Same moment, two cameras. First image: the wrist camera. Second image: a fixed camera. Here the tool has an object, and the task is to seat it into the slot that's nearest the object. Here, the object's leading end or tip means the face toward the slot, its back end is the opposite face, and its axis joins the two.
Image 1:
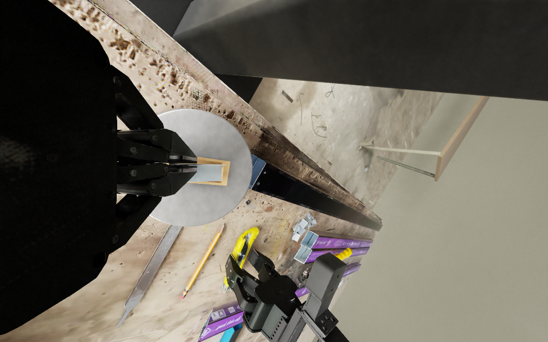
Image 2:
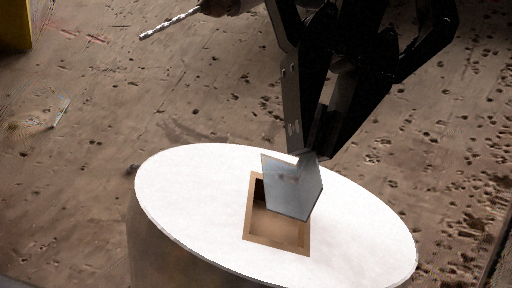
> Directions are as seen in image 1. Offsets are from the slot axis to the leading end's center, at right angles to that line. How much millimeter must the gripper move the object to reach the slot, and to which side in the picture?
1.3 mm to the right
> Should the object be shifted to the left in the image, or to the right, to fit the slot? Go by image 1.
It should be shifted to the right.
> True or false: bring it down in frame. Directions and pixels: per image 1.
False
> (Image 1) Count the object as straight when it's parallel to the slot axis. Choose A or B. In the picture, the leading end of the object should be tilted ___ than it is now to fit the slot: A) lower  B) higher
B
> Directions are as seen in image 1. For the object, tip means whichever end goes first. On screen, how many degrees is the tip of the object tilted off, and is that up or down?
7°, down
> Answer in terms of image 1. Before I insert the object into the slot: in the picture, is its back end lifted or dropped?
Lifted
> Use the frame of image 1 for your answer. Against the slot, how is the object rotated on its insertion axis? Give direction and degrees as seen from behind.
Anticlockwise 7°
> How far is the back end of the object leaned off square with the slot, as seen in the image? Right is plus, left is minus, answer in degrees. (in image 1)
3°
